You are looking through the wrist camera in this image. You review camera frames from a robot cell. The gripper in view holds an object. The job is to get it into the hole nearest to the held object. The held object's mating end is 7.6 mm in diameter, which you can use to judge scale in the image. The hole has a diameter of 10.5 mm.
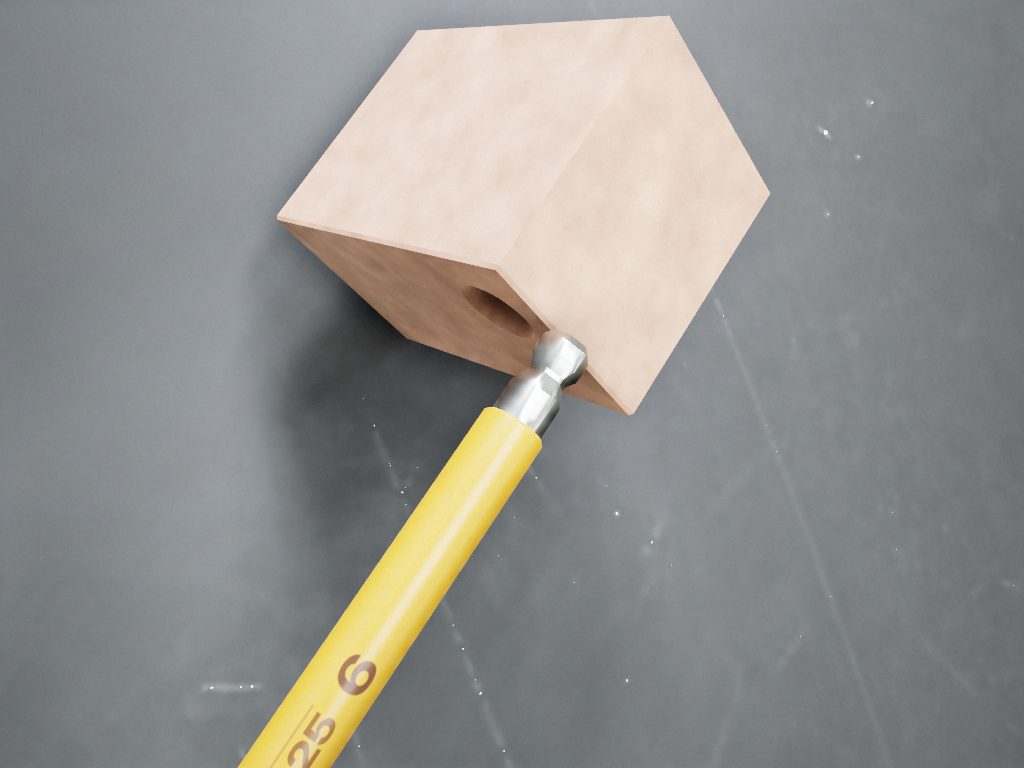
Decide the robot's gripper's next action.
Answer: Swing the object's rear end 2 degrees to the far side, pivoting on its leading end. Shift the object 9.0 mm left and 9.0 mm to the far side. Then push it straight in.

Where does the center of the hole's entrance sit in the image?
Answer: (497, 312)

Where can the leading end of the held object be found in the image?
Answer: (571, 342)

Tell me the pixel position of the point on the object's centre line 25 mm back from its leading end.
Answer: (445, 527)

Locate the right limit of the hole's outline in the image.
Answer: (534, 336)

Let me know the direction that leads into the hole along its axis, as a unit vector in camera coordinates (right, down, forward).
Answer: [0.54, -0.81, 0.22]

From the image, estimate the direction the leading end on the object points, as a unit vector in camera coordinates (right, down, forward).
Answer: [0.55, -0.80, 0.25]

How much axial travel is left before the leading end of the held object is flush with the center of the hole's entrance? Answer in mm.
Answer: 0.7 mm

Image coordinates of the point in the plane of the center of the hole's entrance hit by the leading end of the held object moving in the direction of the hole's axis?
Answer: (574, 337)

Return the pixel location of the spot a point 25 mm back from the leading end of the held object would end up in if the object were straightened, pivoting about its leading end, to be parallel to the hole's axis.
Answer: (448, 530)

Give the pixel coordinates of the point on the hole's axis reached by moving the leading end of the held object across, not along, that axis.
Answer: (494, 316)
